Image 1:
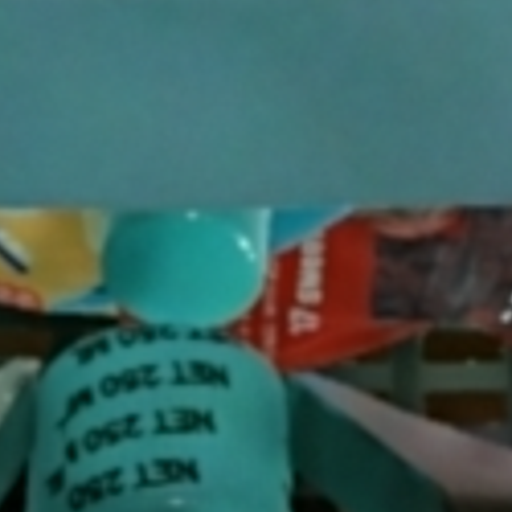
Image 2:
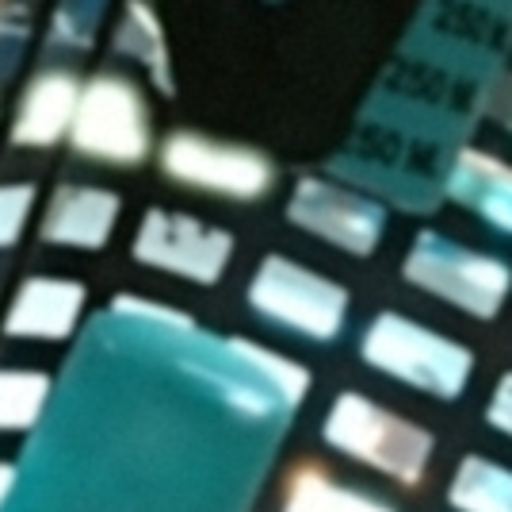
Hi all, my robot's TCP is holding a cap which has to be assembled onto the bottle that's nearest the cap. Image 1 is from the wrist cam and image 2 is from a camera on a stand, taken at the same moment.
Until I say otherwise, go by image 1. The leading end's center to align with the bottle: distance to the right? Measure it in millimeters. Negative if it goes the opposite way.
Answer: 0.6

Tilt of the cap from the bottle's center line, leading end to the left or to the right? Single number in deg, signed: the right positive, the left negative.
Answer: -5

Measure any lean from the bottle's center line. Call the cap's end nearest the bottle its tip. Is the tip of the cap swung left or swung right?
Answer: It's swung left.

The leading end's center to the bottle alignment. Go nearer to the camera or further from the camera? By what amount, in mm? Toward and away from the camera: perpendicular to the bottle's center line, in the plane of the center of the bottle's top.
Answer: 0.2 mm nearer
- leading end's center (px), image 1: (160, 403)
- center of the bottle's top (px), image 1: (180, 276)
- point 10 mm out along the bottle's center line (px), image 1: (174, 325)
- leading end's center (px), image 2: (290, 154)
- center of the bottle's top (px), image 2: (195, 356)
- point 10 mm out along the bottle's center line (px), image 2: (235, 272)
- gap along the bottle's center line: 24.1 mm
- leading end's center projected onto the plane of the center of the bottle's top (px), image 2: (195, 357)
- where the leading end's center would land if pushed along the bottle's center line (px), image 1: (176, 276)

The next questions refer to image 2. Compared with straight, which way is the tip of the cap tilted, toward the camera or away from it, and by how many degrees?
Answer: Toward the camera, 5°
